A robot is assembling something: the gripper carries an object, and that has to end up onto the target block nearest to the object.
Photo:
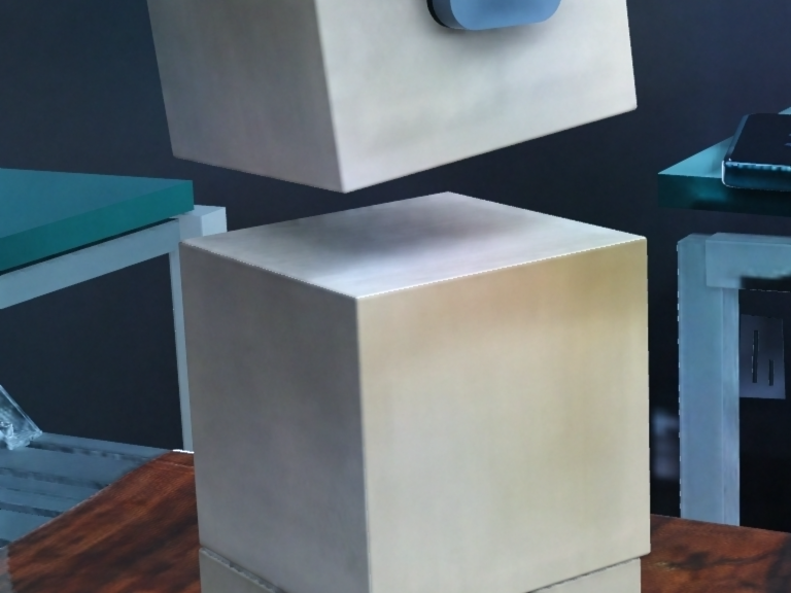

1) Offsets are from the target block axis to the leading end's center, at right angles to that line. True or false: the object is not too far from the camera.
False

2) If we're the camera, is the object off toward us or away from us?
away from us

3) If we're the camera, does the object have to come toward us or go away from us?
toward us

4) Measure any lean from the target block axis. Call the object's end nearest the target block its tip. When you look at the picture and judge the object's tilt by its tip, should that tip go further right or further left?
The tip should go further left.

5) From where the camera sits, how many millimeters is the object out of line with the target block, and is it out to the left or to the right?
1 mm, to the left

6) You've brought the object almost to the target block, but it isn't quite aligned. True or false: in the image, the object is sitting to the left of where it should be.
True

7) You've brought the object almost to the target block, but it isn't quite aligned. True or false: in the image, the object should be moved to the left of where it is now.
False

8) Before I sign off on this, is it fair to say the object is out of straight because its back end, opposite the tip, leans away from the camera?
No

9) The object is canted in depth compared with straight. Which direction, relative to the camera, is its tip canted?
Away from the camera
